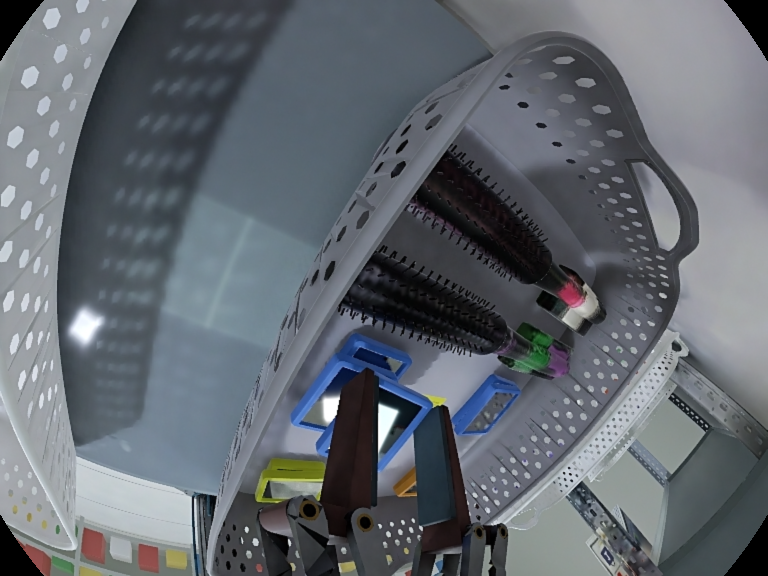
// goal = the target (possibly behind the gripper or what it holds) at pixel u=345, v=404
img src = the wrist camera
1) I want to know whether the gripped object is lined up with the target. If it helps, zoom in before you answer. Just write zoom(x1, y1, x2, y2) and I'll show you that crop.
zoom(230, 300, 490, 560)
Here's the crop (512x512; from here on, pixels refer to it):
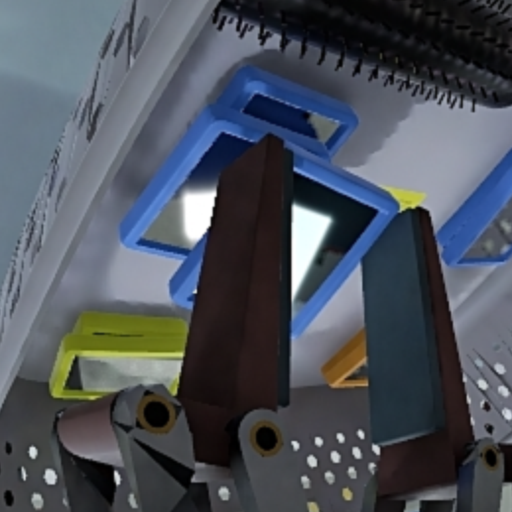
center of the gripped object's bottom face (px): (281, 242)
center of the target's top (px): (226, 206)
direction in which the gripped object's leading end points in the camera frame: [-0.29, -0.20, 0.93]
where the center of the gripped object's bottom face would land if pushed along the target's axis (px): (263, 201)
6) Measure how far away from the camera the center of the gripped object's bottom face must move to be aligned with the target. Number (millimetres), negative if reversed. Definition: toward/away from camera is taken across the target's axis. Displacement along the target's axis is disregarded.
-4
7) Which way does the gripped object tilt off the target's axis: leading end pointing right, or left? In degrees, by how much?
0°
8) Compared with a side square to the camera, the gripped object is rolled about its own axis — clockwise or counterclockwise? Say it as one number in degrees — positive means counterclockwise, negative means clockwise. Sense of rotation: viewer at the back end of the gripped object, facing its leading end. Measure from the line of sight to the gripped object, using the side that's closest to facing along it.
+36
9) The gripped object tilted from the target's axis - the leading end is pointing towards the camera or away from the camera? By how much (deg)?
away, 16°
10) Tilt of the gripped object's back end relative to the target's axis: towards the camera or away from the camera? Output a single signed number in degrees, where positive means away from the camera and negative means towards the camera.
-16
